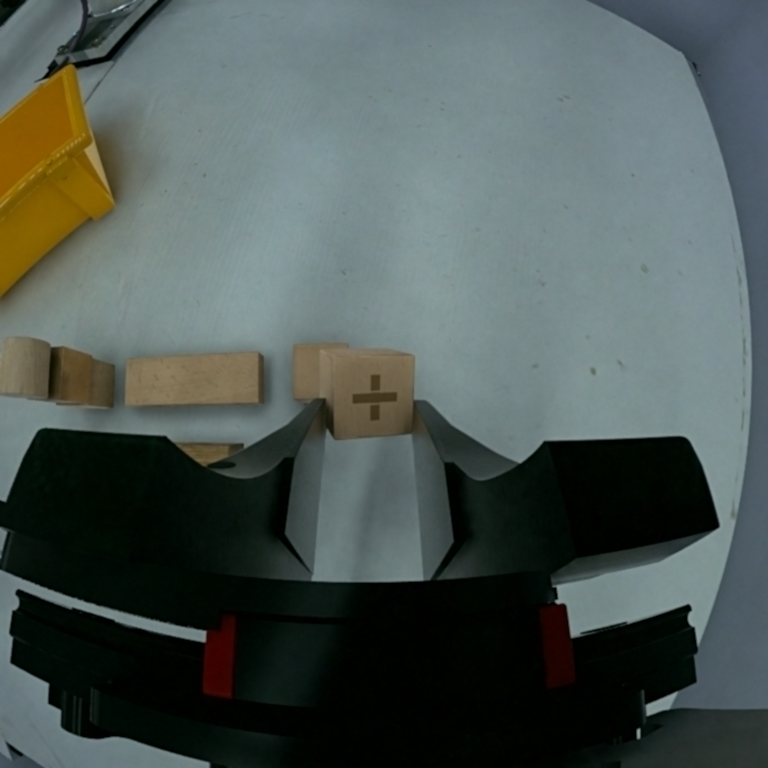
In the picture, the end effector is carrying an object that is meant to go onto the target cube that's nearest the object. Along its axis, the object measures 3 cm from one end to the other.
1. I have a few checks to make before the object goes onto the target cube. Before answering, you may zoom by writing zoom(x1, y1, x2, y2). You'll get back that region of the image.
zoom(260, 290, 450, 480)
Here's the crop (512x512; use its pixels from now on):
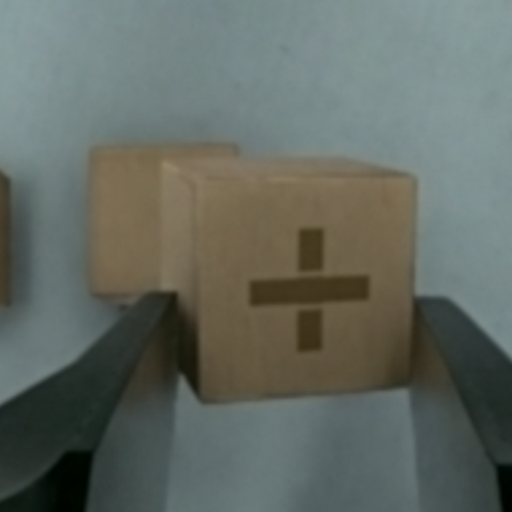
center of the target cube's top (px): (163, 218)
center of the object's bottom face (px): (254, 251)
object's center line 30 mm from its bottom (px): (310, 290)
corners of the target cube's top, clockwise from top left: (87, 144), (238, 141), (241, 293), (87, 296)
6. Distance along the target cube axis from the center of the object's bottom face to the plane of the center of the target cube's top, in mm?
Unclear from nearly end-on: roughly 34 to 56 mm. A side view would settle it.
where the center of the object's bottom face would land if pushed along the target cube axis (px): (251, 274)
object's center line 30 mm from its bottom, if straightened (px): (256, 225)
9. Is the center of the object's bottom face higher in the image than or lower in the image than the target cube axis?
lower
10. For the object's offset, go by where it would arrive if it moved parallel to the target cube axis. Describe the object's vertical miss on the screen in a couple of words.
Too far down
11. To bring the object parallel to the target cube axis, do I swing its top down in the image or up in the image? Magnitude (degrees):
up, 15.7°
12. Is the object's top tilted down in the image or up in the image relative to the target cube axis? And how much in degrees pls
down, 15.7°
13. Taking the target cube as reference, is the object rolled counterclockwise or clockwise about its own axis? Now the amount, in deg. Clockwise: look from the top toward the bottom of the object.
counterclockwise, 0.7°
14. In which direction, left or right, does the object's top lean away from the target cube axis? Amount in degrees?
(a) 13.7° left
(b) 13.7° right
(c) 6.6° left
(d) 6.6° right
b
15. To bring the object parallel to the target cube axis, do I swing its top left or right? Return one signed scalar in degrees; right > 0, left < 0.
-13.7
